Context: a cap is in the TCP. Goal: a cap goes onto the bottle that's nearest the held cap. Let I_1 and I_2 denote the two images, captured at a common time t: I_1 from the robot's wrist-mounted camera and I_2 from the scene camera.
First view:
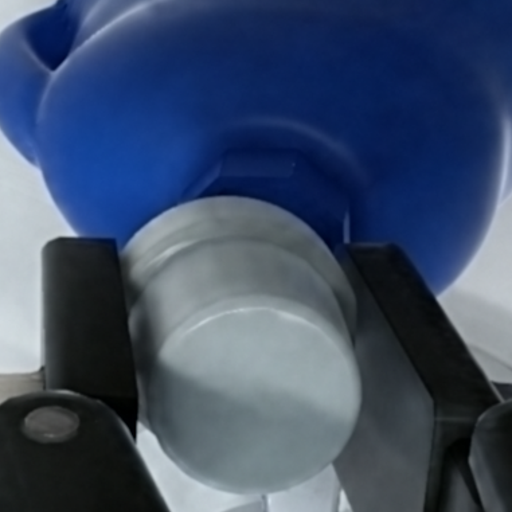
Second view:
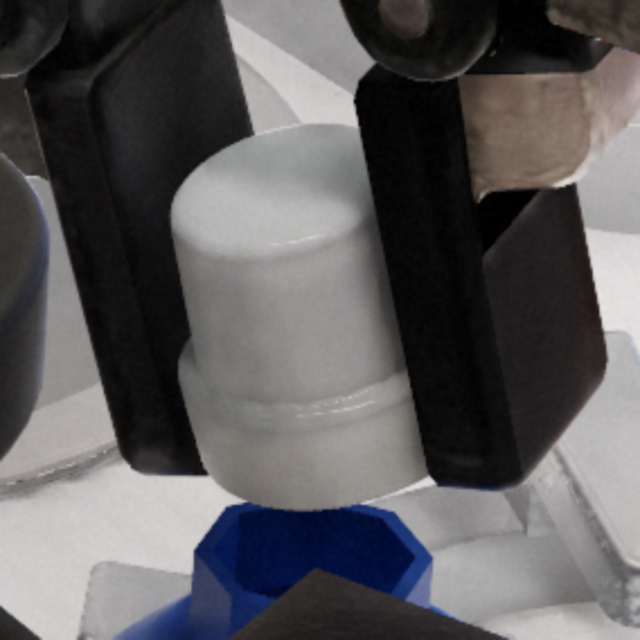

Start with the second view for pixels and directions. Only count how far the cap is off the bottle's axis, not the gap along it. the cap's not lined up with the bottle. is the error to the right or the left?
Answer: to the right

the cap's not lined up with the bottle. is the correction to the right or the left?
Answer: to the left

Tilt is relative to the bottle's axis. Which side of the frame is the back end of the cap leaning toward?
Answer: Left

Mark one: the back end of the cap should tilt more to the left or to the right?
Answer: right

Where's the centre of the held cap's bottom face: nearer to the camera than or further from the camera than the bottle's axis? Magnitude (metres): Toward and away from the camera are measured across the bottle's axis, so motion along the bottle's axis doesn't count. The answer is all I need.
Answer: nearer, 0.0002 m

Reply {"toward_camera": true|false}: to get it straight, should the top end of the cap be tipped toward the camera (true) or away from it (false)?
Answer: {"toward_camera": false}

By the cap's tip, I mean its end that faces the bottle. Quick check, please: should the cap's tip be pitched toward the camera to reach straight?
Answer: Yes
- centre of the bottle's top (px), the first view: (257, 254)
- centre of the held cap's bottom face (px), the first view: (222, 312)
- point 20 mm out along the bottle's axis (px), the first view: (236, 342)
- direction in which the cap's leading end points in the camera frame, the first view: [0.04, -0.24, 0.97]
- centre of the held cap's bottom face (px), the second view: (349, 423)
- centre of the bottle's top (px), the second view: (313, 553)
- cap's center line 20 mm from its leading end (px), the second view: (295, 221)
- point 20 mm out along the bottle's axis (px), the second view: (327, 344)
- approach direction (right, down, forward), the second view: [-0.06, 0.88, 0.46]
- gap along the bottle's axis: 0.0129 m
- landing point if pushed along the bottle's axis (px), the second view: (340, 556)
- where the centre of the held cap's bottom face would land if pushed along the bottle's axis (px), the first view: (237, 258)

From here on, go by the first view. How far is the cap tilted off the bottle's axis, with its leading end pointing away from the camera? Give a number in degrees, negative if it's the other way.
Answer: 12
